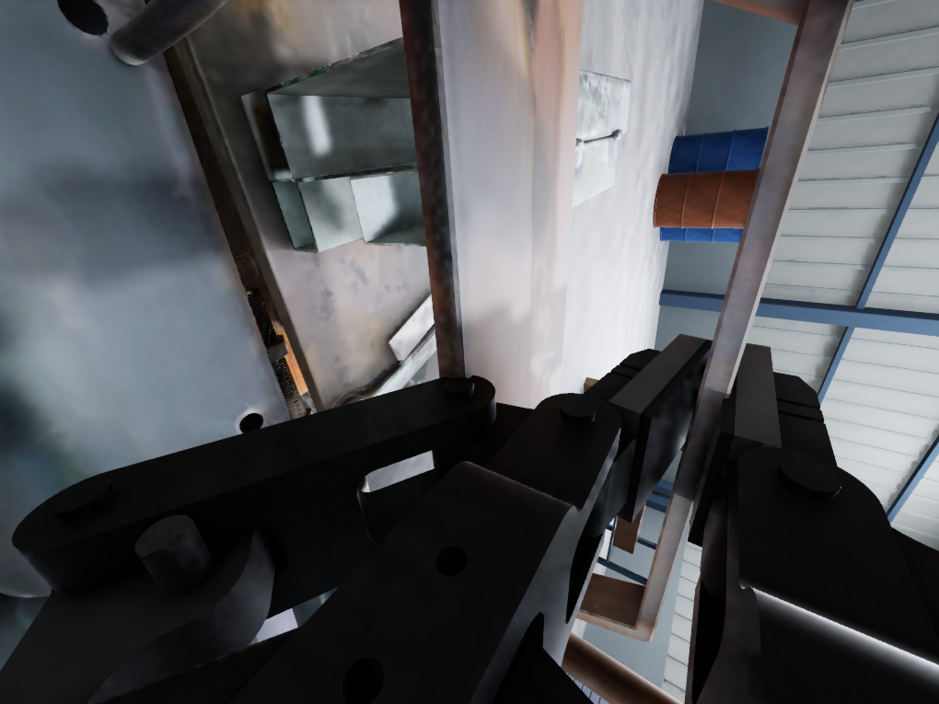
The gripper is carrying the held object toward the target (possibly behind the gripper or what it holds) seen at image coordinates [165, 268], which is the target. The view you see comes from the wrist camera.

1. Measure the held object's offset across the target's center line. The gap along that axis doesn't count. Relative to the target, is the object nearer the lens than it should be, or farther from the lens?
Farther
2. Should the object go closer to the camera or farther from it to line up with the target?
Closer
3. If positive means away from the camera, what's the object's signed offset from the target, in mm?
+14 mm
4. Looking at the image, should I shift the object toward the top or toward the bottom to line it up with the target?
Shift it toward the top of the image.
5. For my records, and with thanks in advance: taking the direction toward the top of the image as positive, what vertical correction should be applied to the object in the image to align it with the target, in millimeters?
+5 mm
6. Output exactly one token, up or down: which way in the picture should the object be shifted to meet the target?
up
